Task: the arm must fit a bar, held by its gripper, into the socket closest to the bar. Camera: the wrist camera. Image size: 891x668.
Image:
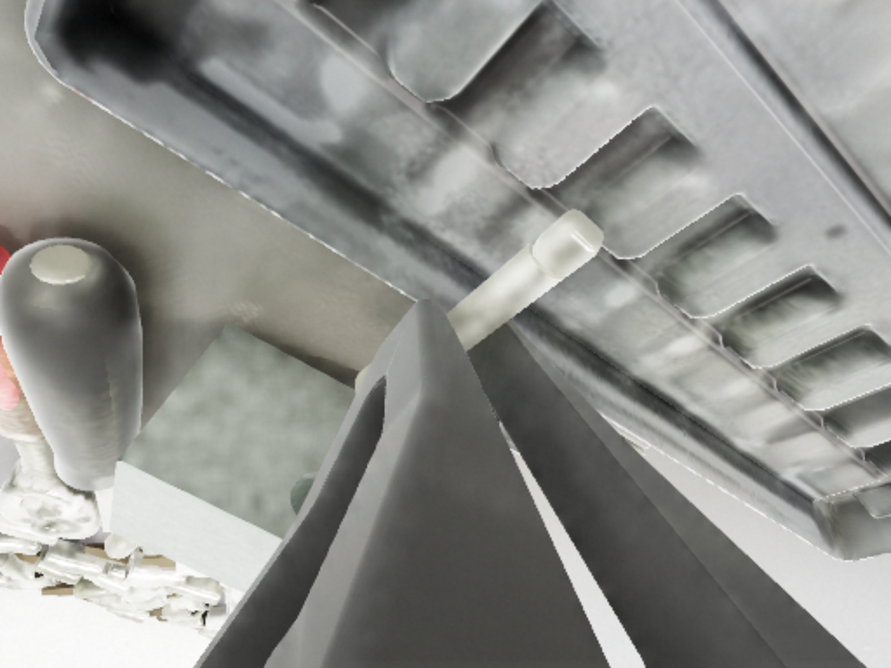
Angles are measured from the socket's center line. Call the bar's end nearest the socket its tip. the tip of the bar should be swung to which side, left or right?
right
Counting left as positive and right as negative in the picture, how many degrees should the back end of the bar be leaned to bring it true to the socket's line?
8°
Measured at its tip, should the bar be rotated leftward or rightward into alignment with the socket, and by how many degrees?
Rightward, 8°
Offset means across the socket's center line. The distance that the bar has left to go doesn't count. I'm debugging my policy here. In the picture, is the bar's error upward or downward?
Upward
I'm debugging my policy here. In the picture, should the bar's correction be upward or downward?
Downward
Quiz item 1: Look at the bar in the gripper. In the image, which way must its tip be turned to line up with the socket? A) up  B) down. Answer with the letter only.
B
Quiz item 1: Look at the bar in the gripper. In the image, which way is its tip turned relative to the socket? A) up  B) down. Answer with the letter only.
A
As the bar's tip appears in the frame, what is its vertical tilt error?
Tip tilted up
